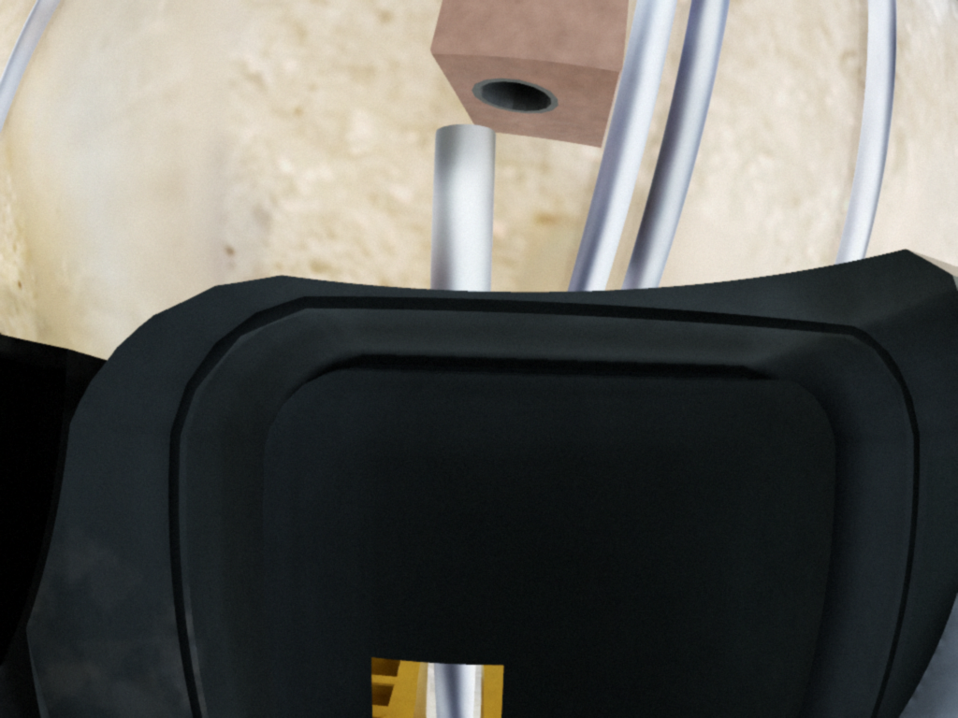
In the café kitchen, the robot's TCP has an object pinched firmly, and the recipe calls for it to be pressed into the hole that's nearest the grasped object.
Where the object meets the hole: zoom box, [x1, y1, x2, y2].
[360, 10, 690, 340]
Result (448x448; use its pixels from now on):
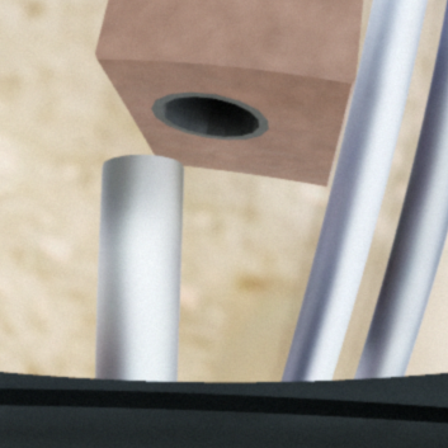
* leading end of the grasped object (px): (143, 166)
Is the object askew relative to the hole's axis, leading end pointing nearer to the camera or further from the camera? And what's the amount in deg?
0°
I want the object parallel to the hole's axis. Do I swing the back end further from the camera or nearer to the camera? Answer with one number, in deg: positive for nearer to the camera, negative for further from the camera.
0
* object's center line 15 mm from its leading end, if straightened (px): (124, 269)
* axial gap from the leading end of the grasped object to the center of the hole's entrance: 8 mm
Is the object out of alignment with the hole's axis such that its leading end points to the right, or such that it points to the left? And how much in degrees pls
8° left
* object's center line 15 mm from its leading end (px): (139, 270)
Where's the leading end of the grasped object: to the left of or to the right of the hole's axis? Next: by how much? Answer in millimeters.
8 mm left
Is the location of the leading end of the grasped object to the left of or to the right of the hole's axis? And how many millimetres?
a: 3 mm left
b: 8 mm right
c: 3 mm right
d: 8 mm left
d
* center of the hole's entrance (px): (210, 117)
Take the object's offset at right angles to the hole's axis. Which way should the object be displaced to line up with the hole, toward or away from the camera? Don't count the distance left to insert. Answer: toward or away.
toward
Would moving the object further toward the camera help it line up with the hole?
Yes
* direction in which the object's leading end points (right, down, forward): [0.03, -0.98, -0.20]
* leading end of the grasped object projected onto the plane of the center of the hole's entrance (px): (153, 113)
